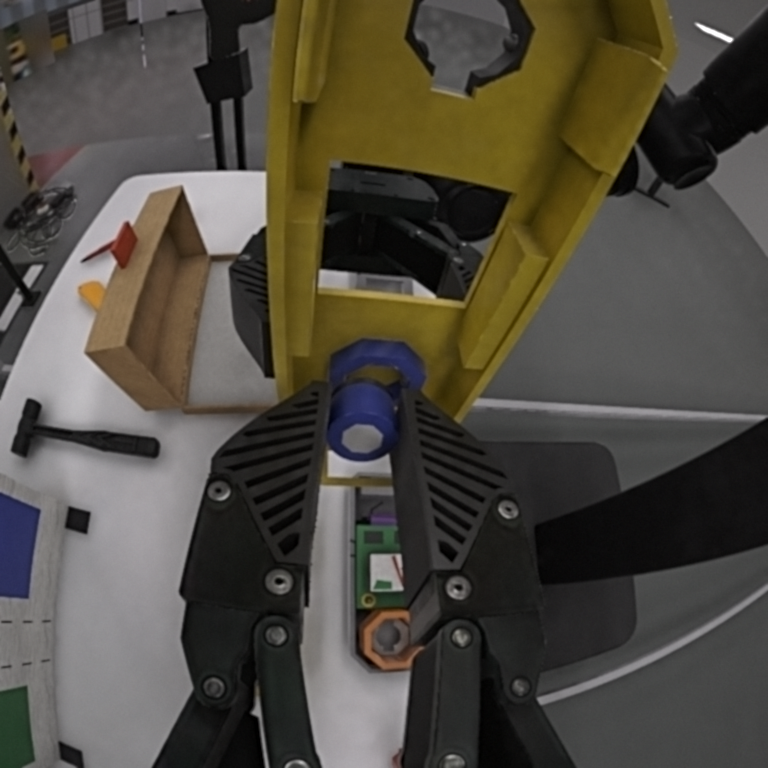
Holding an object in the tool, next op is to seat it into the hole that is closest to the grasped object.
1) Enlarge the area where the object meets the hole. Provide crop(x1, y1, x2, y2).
crop(270, 300, 460, 490)
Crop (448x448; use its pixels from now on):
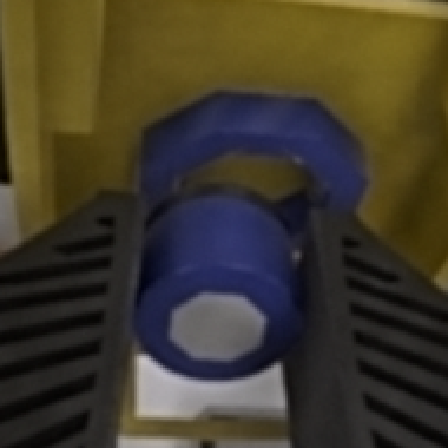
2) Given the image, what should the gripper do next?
Swing the object's rear end 18.9 deg to the far side, pivoting on its leading end. Shift the object 5.2 mm right and 7.9 mm to the far side. Then slide it straight in.
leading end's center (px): [215, 233]
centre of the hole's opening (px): [249, 203]
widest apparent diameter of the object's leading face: 143 px
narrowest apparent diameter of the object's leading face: 111 px
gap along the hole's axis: 10.3 mm
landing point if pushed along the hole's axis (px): [214, 175]
